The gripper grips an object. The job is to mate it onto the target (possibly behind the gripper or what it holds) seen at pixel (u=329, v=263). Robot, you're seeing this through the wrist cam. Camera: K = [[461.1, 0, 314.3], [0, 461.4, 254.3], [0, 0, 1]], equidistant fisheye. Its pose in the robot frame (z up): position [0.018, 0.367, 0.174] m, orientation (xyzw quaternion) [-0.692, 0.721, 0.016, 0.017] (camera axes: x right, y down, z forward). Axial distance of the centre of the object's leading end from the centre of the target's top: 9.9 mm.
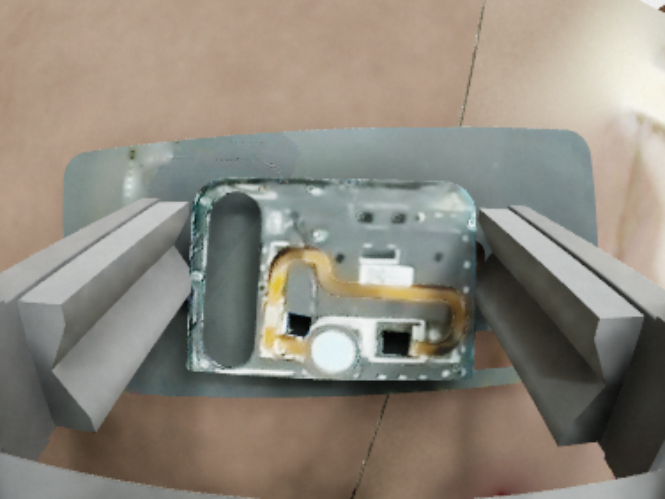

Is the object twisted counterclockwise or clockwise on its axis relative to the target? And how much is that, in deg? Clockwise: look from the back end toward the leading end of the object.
3.5 deg clockwise
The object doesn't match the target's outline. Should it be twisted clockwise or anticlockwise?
anticlockwise
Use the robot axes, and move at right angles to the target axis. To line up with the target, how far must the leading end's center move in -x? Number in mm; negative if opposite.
-3.3
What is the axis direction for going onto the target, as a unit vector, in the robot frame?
[0.00, 0.00, -1.00]
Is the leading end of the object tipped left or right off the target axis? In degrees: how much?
Unclear from this view: somewhere between 26.0 deg left and 14.0 deg right. I'd look again from closer, or from another side.
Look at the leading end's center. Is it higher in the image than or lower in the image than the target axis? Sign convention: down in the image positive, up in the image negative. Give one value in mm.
3.3
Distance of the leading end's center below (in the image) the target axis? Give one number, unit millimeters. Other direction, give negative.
3.3
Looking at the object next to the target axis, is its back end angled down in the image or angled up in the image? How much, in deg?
Unclear from this view: somewhere between 25.0 deg up and 15.0 deg down. I'd look again from closer, or from another side.
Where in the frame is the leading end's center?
(332, 278)
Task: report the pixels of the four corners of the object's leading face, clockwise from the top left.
(195, 179), (473, 184), (471, 378), (188, 370)
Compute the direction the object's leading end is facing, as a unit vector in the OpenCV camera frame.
[0.05, 0.07, 1.00]
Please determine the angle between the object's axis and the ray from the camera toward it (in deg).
1.4
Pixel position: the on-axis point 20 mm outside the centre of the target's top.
(327, 265)
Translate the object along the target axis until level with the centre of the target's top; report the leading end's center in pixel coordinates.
(332, 276)
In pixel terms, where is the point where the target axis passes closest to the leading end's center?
(328, 264)
